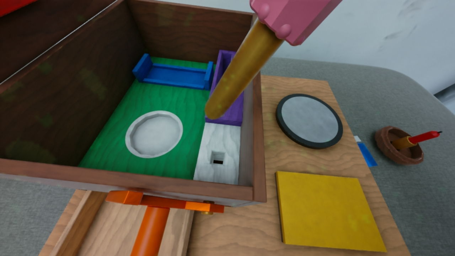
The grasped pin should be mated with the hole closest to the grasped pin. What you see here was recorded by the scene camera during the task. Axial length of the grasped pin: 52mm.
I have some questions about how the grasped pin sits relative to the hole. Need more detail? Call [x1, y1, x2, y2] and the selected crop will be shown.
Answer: [110, 0, 290, 180]
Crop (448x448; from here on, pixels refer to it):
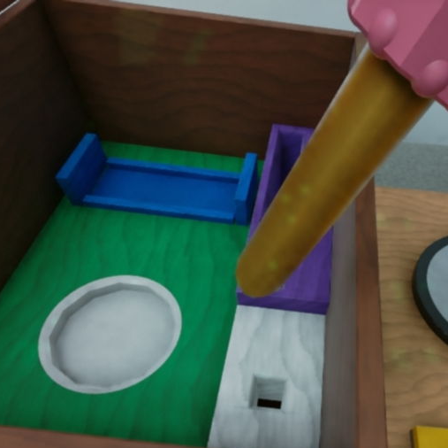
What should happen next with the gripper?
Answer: Swing the grasped pin's tail end 25.1° to the left, pivoting on its leading end. Move the grasped pin 3.1 mm to the right. Then slide it straight in.
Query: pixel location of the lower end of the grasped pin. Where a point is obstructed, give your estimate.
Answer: (249, 287)
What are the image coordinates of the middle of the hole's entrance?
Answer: (269, 392)
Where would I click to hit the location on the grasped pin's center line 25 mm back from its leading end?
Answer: (371, 115)
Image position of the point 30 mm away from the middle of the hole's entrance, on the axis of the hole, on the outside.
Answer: (271, 332)
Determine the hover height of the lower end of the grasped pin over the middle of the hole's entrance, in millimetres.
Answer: 42.9 mm
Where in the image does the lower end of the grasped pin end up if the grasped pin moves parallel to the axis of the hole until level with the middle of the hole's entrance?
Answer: (256, 392)
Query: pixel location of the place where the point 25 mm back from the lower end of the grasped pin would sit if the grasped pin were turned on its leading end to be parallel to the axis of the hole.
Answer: (236, 79)
